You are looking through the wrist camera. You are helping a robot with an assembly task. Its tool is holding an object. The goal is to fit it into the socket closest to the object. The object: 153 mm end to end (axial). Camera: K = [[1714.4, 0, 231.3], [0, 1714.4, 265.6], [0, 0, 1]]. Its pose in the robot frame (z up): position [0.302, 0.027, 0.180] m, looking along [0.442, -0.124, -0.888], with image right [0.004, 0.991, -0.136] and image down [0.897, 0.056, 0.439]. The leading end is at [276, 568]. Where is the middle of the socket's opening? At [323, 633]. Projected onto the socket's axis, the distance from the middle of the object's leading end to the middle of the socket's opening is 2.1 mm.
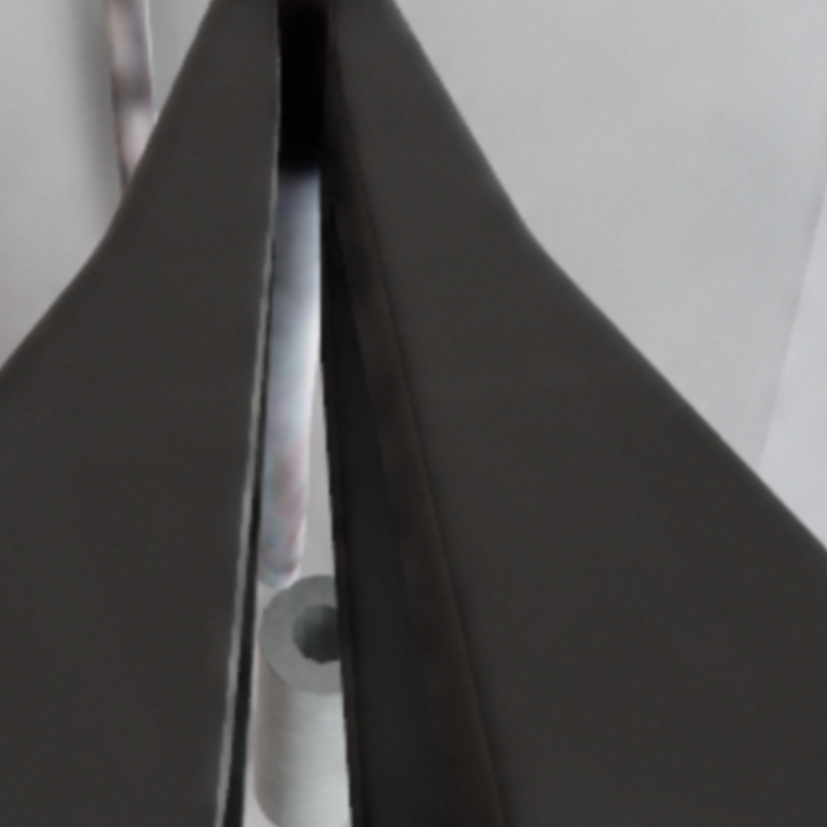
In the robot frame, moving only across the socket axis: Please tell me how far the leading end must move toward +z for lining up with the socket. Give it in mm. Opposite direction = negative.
5
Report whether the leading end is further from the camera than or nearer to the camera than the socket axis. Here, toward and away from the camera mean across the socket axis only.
further
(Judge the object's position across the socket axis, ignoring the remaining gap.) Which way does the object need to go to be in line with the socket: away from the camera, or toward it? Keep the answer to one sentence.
It needs to go toward the camera.
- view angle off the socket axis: 24°
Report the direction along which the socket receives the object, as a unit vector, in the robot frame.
[0.88, -0.07, -0.47]
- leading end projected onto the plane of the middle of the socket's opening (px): [276, 577]
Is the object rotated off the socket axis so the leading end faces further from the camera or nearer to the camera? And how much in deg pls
0°
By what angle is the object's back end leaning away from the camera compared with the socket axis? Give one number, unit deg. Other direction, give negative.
0
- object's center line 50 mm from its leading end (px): [283, 280]
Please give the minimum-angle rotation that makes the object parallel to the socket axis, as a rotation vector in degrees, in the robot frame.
[0, 0, -1]
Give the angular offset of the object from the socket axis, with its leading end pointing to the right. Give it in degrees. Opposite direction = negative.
1
